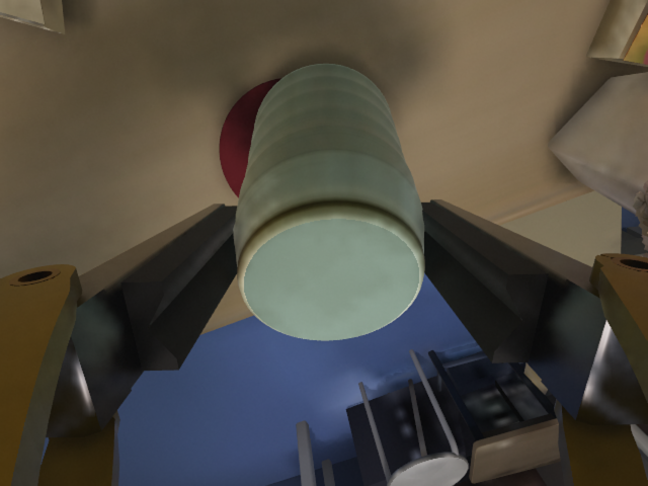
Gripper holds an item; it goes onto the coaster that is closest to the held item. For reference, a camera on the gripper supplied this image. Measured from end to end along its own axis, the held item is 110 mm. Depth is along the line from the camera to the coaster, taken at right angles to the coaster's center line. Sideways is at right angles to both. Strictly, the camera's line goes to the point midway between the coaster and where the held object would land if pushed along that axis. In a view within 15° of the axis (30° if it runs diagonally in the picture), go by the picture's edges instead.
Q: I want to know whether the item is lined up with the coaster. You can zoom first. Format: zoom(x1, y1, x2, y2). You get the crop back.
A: zoom(230, 0, 630, 400)
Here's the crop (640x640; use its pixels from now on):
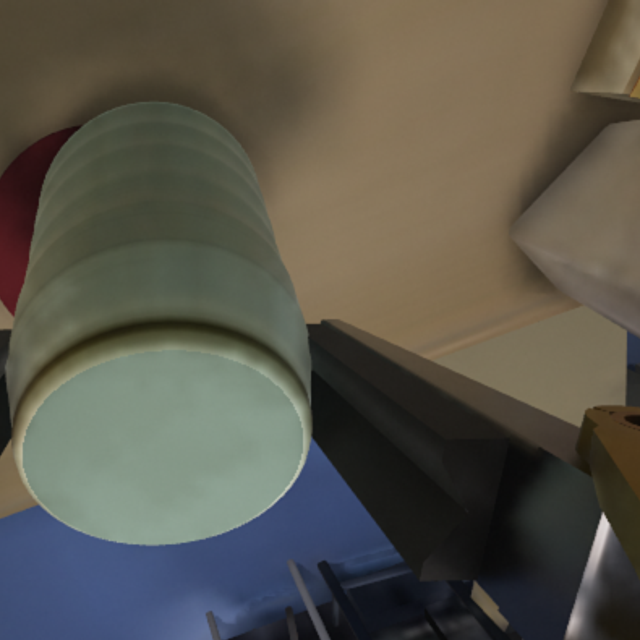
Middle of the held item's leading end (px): (150, 229)
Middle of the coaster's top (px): (106, 254)
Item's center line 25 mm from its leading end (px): (152, 262)
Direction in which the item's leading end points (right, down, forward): [-0.04, -0.66, 0.75]
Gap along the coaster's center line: 14 mm
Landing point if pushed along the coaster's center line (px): (144, 220)
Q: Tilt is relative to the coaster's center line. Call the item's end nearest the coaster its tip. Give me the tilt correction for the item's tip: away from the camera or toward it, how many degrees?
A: Away from the camera, 6°
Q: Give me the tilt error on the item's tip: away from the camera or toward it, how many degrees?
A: Toward the camera, 6°
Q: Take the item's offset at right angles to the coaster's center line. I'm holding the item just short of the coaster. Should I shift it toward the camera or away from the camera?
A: I should shift it away from the camera.
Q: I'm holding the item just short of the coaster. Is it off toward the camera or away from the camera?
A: It's off toward the camera.
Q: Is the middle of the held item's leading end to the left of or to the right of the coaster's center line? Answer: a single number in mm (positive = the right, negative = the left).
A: 19
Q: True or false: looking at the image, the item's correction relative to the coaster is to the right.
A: False
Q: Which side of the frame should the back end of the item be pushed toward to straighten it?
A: Right
